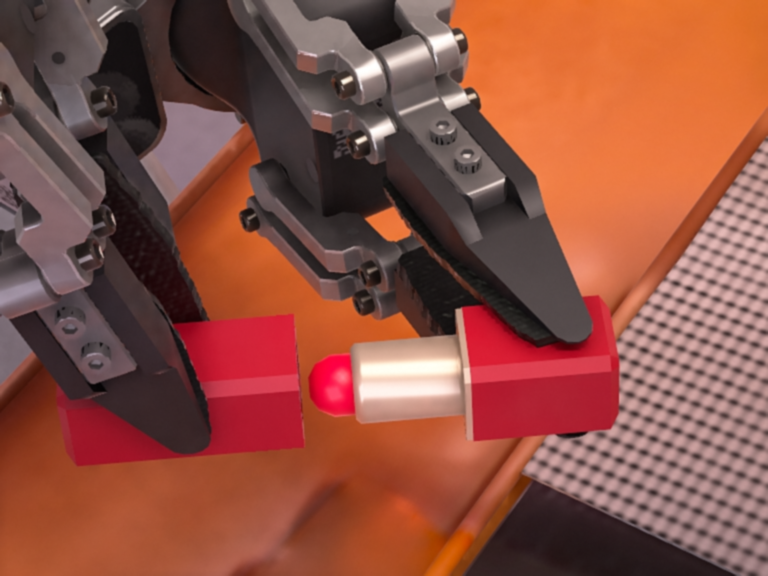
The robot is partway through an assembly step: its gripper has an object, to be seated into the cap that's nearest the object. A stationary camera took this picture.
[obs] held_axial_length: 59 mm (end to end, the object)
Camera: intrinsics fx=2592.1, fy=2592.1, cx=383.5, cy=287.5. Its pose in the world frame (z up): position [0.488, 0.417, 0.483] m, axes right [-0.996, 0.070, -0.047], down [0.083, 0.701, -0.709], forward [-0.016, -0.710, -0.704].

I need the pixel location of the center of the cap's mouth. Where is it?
[299, 380]

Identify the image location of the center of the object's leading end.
[309, 387]

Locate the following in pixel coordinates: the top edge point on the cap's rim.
[295, 337]

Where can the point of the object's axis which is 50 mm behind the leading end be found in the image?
[566, 365]

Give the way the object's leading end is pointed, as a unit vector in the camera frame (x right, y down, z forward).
[-1.00, 0.09, -0.02]

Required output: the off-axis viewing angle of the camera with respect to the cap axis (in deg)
89°

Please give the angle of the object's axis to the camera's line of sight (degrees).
89°

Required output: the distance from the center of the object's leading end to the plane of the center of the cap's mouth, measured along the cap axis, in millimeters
1.9 mm

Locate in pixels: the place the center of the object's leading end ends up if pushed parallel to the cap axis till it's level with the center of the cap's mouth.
[299, 388]

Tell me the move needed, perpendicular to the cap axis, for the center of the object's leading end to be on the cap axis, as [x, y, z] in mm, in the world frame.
[0.0, -4.2, -2.2]

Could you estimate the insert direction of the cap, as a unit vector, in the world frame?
[1.00, 0.00, 0.00]

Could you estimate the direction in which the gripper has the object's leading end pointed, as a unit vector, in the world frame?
[1.00, 0.00, 0.00]

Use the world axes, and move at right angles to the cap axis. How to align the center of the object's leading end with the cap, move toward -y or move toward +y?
-y

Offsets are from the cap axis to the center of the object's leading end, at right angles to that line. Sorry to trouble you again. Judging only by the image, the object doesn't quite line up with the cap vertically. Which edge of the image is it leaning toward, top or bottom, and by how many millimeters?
Bottom, 1.6 mm

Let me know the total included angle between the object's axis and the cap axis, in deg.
0°
